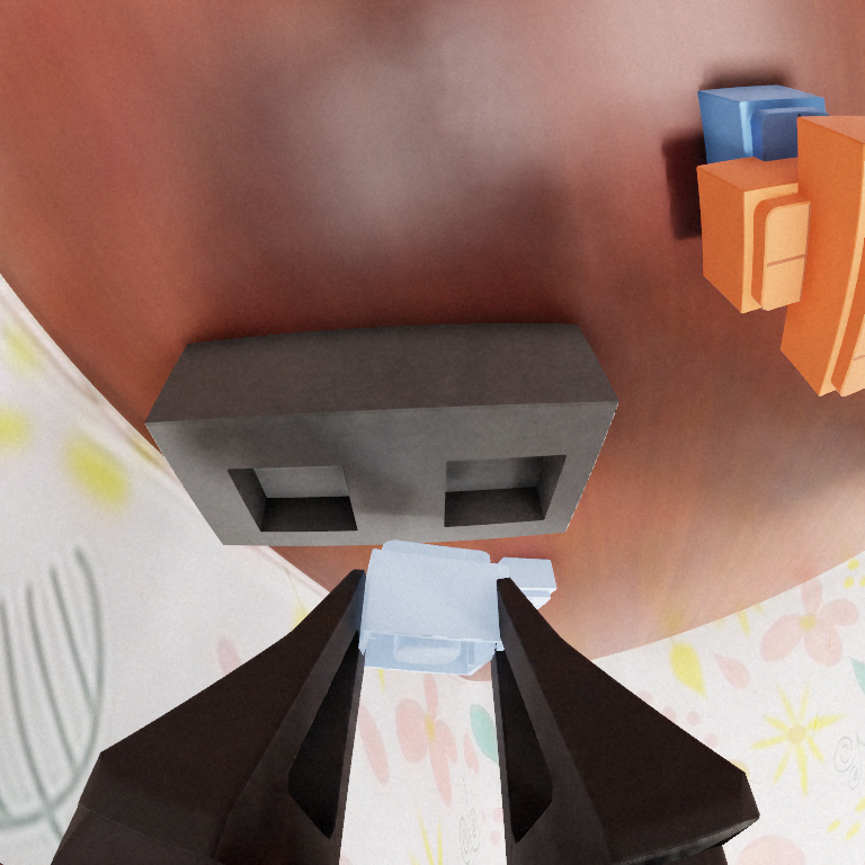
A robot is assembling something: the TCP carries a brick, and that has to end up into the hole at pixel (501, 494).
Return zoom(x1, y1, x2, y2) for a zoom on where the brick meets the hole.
zoom(80, 335, 610, 865)
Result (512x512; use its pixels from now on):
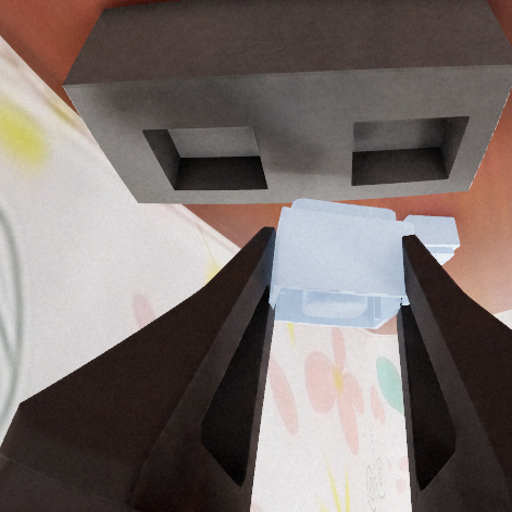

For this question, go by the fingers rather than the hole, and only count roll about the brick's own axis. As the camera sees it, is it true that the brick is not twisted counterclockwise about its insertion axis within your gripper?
Yes

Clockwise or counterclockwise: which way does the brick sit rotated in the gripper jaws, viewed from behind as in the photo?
Clockwise

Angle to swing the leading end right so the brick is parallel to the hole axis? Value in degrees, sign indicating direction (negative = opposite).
-4.3

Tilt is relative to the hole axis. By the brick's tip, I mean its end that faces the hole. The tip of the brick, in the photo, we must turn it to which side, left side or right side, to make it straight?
left

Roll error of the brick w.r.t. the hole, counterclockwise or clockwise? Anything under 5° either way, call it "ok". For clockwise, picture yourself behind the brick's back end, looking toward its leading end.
Clockwise

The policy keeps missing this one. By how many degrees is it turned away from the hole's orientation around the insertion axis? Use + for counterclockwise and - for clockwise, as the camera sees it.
-12.9°

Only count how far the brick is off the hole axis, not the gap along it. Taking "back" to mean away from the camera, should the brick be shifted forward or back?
back

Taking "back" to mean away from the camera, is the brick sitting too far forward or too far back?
too far forward

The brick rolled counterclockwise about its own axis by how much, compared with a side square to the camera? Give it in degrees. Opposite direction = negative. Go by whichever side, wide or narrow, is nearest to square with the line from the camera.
-11.8

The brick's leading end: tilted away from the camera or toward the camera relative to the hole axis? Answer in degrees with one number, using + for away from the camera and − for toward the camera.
1.6

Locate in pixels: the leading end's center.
(336, 226)

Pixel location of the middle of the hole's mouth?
(406, 154)

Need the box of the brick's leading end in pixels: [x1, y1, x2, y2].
[281, 195, 399, 250]

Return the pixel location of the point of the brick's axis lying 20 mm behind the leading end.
(334, 296)

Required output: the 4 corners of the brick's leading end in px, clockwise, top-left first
(294, 195), (399, 208), (369, 250), (281, 240)

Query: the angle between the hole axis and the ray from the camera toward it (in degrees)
55.4°

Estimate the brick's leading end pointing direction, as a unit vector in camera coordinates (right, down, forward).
[0.02, -0.71, 0.71]

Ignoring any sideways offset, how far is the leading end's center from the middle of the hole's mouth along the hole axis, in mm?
25.0 mm

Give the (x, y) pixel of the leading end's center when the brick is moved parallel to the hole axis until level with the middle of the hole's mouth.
(331, 152)
